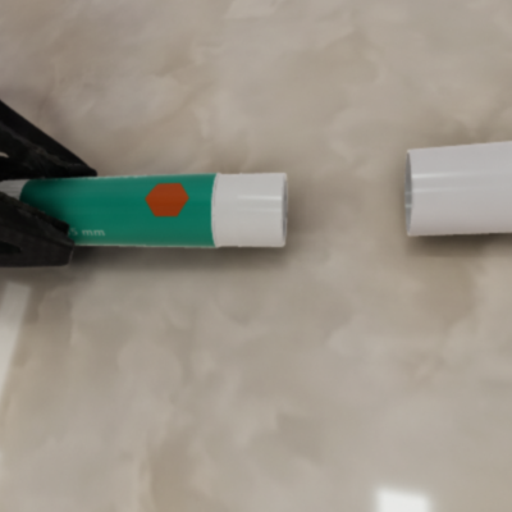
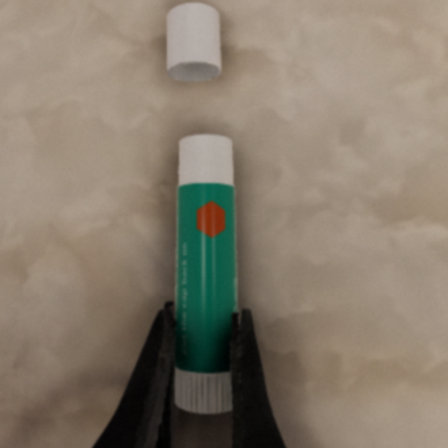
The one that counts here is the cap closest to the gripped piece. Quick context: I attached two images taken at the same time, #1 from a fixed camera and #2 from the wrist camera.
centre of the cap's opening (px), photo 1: x=408, y=193
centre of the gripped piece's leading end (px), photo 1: x=285, y=209
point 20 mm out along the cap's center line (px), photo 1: x=312, y=198
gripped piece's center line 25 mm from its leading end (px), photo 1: x=183, y=210
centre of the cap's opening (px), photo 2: x=193, y=72
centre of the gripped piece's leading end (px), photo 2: x=205, y=141
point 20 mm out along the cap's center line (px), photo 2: x=194, y=126
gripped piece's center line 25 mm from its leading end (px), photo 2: x=206, y=215
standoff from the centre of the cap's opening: 26 mm
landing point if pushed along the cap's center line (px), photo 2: x=204, y=70
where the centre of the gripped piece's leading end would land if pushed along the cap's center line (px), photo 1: x=409, y=203
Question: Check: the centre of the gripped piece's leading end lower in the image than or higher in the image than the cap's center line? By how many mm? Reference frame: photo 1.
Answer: 2 mm lower
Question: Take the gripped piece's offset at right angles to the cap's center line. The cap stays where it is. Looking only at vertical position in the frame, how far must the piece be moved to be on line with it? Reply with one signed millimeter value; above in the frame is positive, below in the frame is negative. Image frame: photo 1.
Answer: +2 mm
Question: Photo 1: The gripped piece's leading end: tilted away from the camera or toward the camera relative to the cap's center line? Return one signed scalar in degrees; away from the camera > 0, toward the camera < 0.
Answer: 3
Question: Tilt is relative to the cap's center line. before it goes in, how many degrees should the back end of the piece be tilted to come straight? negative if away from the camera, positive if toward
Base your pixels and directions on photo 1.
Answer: -3°
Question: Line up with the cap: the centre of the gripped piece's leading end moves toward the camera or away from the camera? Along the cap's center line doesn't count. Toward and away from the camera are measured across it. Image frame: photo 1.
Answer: away
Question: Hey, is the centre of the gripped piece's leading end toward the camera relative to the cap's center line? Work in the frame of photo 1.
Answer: yes
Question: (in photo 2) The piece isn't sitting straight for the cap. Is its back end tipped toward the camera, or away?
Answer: Toward
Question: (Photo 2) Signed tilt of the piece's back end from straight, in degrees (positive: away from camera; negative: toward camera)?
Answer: -4°
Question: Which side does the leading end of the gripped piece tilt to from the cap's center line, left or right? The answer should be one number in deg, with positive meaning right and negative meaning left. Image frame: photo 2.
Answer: 1
